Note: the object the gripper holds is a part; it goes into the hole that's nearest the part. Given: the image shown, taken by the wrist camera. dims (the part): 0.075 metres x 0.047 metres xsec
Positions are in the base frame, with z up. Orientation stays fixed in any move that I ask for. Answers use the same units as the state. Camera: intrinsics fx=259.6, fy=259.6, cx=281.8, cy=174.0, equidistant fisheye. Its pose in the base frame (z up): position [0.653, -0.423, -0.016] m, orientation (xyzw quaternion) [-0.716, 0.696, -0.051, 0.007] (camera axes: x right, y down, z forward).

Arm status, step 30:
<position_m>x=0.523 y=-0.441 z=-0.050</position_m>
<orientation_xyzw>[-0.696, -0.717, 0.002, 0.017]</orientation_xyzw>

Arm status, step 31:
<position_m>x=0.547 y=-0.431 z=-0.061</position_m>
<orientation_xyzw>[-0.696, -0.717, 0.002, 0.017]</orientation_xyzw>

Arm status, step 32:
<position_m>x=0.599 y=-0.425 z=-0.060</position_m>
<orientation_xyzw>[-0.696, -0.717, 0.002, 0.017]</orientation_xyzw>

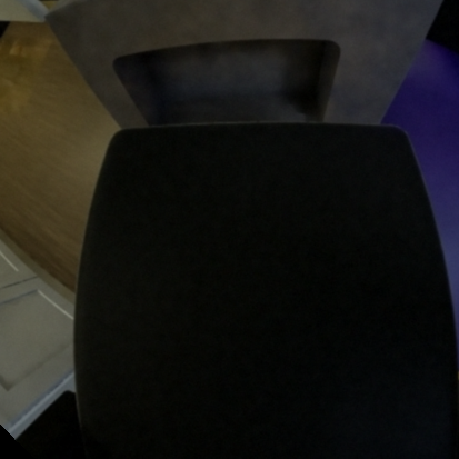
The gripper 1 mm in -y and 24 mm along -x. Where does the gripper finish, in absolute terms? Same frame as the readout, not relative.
x=0.575 y=-0.426 z=-0.060
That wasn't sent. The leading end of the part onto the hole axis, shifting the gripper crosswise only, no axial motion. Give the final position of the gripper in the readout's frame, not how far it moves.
x=0.598 y=-0.413 z=-0.062
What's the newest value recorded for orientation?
[-0.696, -0.717, 0.002, 0.017]
